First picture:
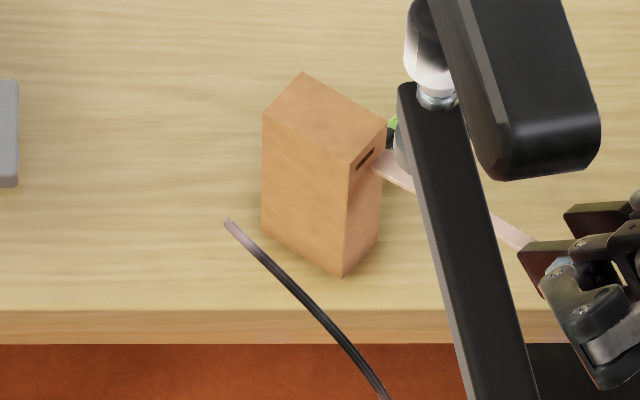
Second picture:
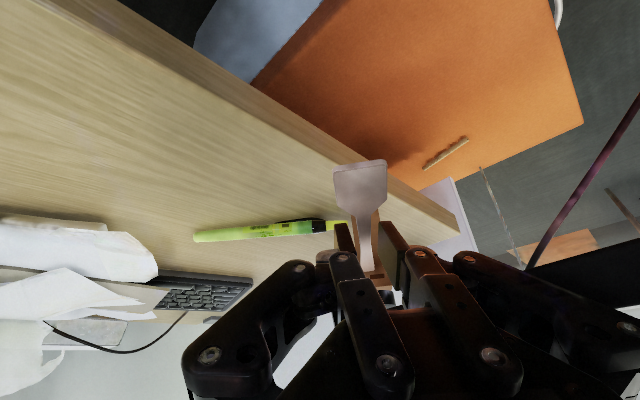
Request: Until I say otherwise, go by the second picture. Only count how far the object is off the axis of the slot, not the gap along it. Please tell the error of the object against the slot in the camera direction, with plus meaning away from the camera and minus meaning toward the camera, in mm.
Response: +5.0 mm
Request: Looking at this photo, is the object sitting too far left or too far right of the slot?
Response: It's sitting too far left.
